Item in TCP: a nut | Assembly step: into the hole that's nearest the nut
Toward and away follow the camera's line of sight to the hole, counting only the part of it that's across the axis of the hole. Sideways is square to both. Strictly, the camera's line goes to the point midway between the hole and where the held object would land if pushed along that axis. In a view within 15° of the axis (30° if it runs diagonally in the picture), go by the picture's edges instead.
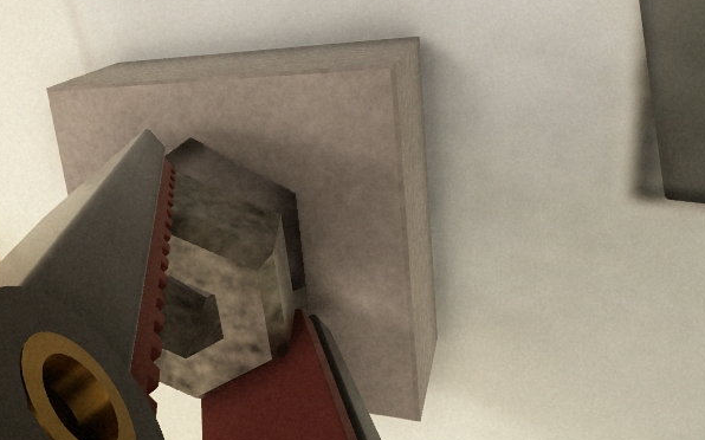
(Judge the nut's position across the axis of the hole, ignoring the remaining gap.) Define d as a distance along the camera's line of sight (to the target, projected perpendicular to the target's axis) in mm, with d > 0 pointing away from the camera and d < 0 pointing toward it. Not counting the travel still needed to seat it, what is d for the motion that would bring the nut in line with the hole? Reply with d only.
2
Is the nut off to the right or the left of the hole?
It's off to the right.
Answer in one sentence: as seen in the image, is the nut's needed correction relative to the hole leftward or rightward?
Its needed correction is leftward.
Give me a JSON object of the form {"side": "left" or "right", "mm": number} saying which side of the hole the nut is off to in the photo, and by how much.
{"side": "right", "mm": 1}
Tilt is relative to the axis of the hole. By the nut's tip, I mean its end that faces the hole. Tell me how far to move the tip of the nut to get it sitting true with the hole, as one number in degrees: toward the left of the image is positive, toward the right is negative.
-12.8°
